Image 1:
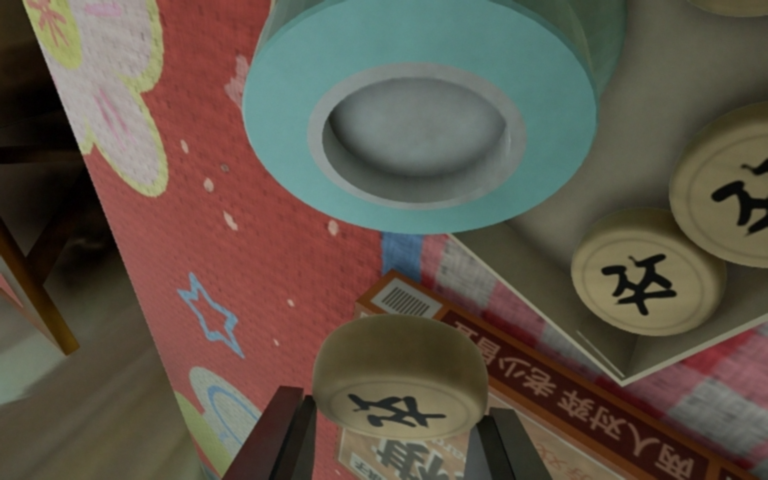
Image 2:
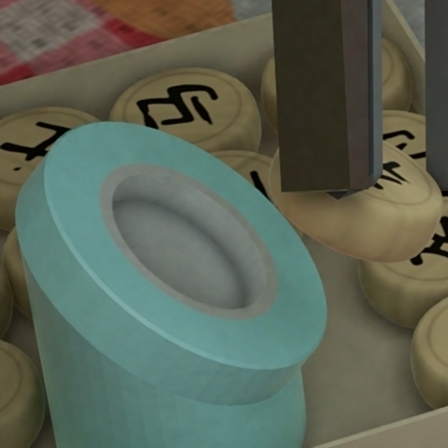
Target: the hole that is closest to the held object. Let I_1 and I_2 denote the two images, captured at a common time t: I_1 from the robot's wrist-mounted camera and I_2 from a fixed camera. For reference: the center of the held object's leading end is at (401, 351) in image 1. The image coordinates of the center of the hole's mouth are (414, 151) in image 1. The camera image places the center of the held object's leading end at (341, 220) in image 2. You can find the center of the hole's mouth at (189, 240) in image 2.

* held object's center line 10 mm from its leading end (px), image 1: (397, 407)
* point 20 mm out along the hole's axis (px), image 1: (408, 259)
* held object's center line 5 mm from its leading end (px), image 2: (353, 195)
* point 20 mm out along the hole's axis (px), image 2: (253, 160)
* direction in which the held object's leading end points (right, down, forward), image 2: [-0.43, 0.83, 0.35]
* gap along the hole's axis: 27.7 mm
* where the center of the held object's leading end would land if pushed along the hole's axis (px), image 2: (249, 332)
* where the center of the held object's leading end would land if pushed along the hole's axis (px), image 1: (409, 217)
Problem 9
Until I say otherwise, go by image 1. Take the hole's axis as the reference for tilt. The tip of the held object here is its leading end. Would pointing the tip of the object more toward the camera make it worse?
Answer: No
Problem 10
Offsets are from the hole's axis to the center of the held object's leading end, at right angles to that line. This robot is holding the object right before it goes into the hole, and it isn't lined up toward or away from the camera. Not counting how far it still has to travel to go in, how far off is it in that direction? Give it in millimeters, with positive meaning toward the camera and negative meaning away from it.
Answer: -20.4 mm
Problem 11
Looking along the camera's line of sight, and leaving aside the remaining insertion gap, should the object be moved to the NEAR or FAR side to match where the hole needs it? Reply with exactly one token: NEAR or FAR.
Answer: NEAR
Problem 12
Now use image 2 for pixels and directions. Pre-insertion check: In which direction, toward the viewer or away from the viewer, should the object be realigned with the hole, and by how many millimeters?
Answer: Away from the viewer, 10.8 mm
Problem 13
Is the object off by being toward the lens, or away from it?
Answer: Toward the lens, 10.8 mm.
